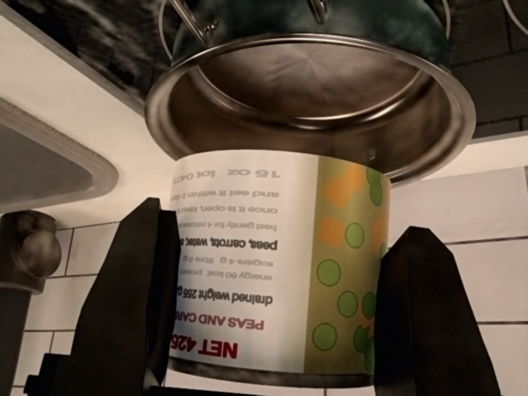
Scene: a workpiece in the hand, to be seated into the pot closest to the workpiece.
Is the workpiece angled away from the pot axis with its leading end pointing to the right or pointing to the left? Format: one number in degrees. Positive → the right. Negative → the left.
2
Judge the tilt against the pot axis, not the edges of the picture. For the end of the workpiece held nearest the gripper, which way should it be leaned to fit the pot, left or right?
right
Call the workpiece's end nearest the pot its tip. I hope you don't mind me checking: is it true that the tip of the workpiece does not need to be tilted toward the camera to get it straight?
Yes
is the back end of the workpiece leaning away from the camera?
yes
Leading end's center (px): [281, 178]
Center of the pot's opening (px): [305, 139]
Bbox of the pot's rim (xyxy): [154, 44, 462, 195]
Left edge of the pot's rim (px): [157, 133]
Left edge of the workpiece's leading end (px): [175, 170]
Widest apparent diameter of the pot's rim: 308 px
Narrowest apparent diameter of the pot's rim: 151 px
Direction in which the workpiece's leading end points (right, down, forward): [0.09, -0.98, 0.18]
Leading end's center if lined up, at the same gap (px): [303, 180]
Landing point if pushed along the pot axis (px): [283, 138]
